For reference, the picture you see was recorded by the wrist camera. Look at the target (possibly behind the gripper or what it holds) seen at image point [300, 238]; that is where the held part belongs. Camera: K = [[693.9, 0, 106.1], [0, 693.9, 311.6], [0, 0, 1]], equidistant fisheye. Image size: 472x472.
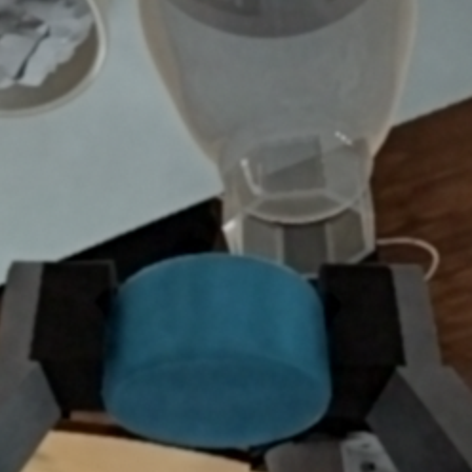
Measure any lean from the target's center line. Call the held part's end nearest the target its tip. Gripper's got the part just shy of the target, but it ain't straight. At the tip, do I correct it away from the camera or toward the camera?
Toward
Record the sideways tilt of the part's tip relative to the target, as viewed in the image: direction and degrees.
Left, 2°
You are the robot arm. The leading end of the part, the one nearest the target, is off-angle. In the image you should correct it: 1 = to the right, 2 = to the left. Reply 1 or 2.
1
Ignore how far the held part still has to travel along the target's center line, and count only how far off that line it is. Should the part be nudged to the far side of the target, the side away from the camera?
Yes
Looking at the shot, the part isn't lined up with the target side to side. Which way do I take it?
Right
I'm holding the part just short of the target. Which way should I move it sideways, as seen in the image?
Right.
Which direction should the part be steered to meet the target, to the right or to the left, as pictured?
It should be steered to the right.
